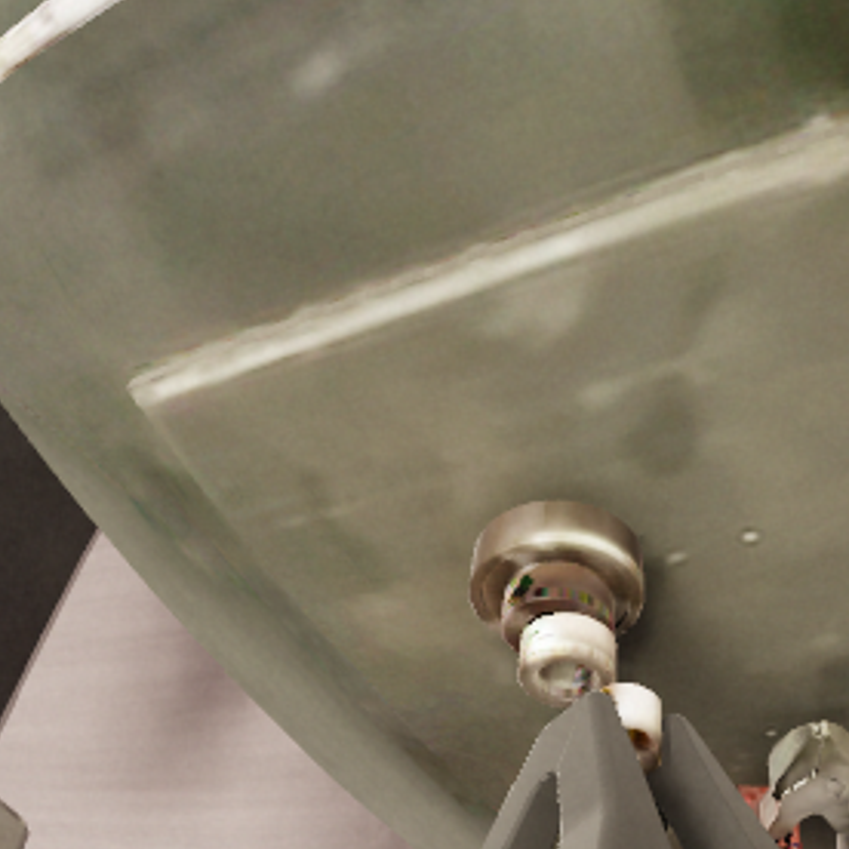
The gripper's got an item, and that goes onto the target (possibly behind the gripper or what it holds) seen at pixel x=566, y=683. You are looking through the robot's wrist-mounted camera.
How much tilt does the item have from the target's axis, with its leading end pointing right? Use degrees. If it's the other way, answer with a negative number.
3

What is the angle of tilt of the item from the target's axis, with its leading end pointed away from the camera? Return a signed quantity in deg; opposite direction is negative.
3

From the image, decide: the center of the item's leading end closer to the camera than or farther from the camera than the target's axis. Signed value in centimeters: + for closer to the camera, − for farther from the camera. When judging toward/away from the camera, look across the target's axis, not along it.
0.06

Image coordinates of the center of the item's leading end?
[625, 702]

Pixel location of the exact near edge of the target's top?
[566, 653]

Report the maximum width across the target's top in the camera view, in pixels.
98 px

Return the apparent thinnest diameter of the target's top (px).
57 px

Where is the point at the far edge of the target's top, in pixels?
[566, 711]

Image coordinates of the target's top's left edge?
[516, 681]

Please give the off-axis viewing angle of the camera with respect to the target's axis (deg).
54°

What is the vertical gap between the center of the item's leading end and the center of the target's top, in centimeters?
0.37 cm

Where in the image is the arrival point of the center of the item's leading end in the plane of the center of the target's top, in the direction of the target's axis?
[625, 683]

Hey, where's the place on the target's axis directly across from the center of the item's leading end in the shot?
[565, 702]
